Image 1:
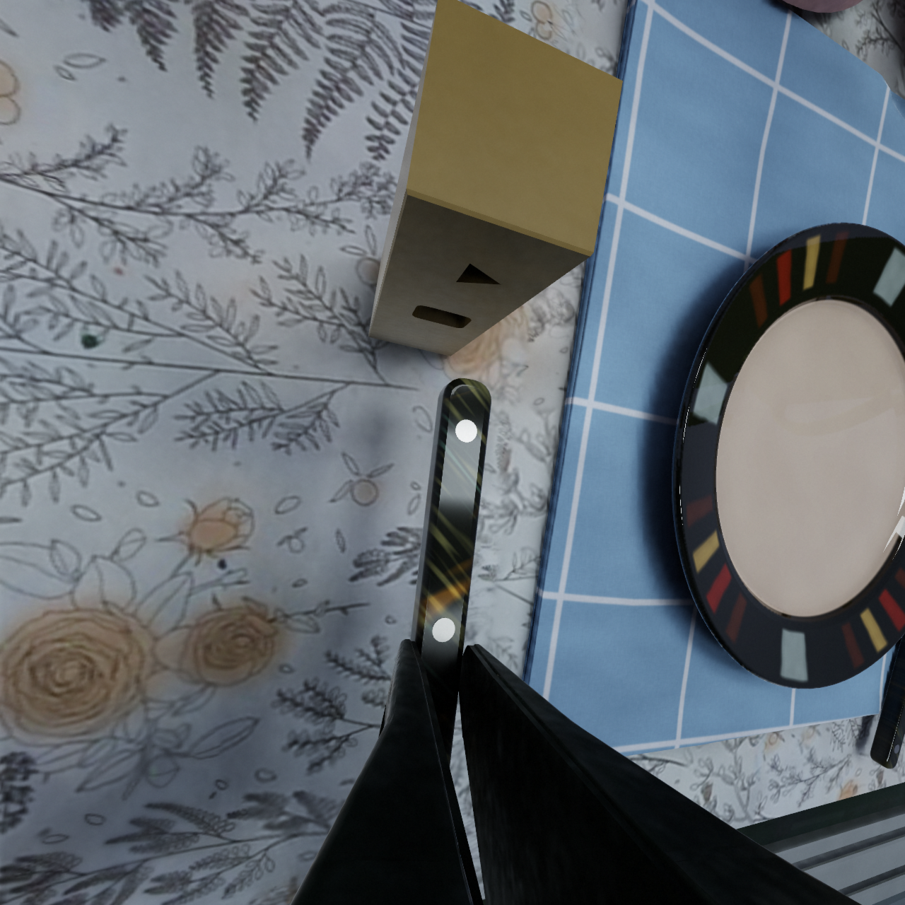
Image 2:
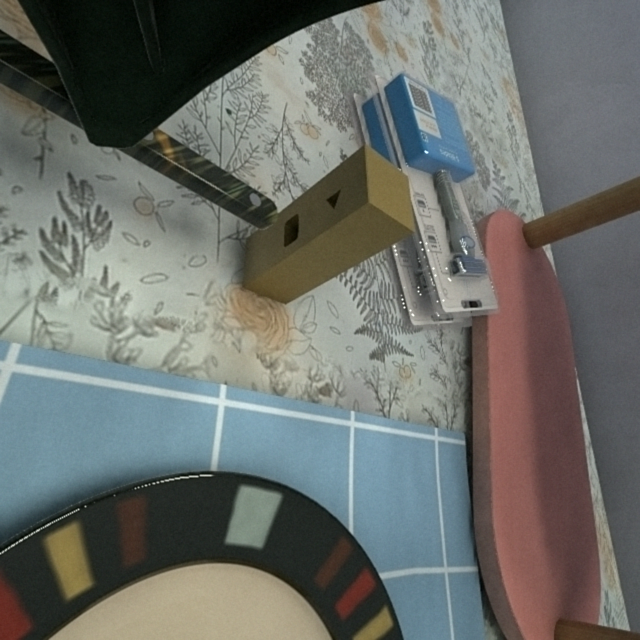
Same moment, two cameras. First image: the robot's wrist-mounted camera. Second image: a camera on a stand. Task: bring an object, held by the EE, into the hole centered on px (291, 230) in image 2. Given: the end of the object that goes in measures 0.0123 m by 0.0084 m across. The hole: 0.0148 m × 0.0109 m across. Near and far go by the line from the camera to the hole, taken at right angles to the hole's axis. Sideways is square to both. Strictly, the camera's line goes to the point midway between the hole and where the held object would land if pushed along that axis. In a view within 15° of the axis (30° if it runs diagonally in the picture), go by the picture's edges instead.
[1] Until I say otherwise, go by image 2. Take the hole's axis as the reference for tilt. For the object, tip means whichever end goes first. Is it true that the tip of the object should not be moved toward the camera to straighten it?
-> No
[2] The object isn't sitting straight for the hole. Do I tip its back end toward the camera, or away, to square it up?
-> Away
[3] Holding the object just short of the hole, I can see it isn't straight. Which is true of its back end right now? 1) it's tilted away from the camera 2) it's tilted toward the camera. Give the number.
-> 2
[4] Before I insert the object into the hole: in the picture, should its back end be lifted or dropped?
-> Dropped
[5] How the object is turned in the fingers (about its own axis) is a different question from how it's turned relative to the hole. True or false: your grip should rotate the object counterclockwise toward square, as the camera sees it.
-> True
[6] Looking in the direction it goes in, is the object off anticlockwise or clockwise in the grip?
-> clockwise
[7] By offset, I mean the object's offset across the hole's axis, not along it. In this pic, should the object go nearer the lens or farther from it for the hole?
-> Farther
